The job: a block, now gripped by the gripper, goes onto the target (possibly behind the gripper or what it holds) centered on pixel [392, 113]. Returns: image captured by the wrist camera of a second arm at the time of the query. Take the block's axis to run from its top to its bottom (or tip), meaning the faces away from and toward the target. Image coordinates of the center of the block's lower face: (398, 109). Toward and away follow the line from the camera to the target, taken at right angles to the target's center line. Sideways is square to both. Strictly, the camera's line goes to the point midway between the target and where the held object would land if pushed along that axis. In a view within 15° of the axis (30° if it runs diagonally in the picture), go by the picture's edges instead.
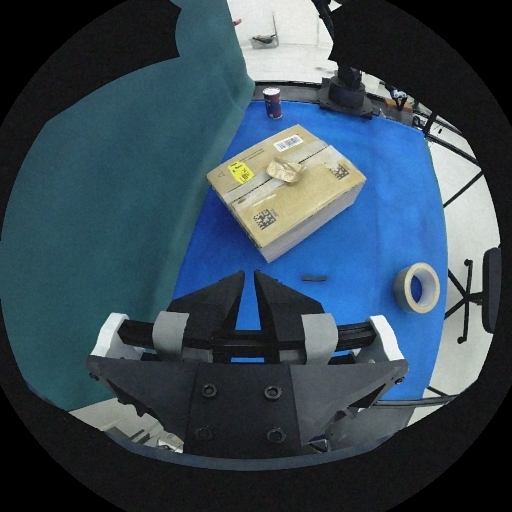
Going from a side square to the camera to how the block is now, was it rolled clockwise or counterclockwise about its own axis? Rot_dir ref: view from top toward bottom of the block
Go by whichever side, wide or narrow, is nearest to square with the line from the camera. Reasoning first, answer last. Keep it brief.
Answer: Across its bottom, its midline runs from (385, 107) to (410, 111)
Square to the camera, that would run from (385, 105) to (410, 113)
So it's rolled about 17° counterclockwise
Final answer: counterclockwise
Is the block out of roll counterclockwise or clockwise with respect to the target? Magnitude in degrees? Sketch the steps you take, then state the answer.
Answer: Across its bottom, its midline runs from (385, 107) to (410, 111)
Matched to the target, that would run from (385, 107) to (409, 111)
So it's rolled about 1° clockwise
Final answer: clockwise, 1°
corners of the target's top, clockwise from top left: (363, 96), (411, 112), (420, 134), (368, 116)
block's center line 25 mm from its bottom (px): (398, 103)
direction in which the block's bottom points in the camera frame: [0.29, 0.39, 0.87]
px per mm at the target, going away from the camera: 0.1
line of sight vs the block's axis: 68°
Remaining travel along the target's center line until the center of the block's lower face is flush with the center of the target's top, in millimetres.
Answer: Unclear at this size: roughly 0 to 44 mm. A closer look would help.
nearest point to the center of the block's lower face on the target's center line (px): (394, 107)
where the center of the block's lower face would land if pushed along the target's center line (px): (395, 115)
